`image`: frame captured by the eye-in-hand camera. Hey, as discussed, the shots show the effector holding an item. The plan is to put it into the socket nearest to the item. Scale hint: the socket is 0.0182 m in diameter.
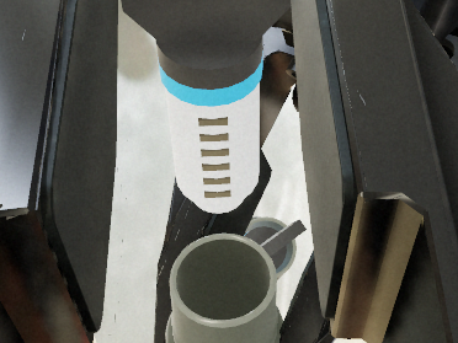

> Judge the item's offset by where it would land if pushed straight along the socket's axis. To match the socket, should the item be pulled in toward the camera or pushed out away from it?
Pulled in

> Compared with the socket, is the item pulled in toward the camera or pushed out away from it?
Pushed out

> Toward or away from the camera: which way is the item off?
Away from the camera
